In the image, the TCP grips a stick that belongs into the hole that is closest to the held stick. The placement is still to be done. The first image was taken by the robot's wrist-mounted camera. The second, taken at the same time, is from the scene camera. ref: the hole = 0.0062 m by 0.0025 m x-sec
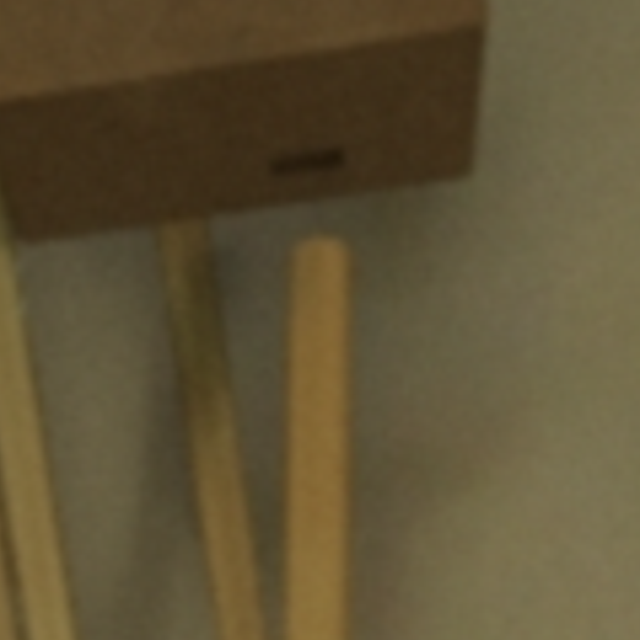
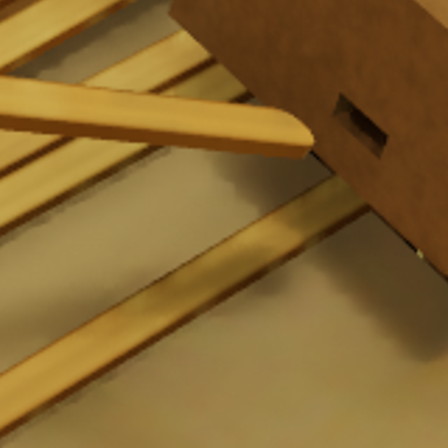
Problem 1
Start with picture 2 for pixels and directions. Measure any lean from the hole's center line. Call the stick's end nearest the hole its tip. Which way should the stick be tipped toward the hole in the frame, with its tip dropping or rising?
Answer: rising

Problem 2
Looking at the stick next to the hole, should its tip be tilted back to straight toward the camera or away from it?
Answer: Its tip should be tilted back toward the camera.

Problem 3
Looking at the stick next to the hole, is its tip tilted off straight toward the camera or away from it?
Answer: Its tip is tilted off away from the camera.

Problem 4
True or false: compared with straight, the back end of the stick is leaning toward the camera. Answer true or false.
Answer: true

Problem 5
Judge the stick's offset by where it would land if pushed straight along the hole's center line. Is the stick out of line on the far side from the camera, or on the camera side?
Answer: On the camera side, 0.9 mm.

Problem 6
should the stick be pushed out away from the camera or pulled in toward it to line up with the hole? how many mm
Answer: pushed out away from the camera, 0.9 mm
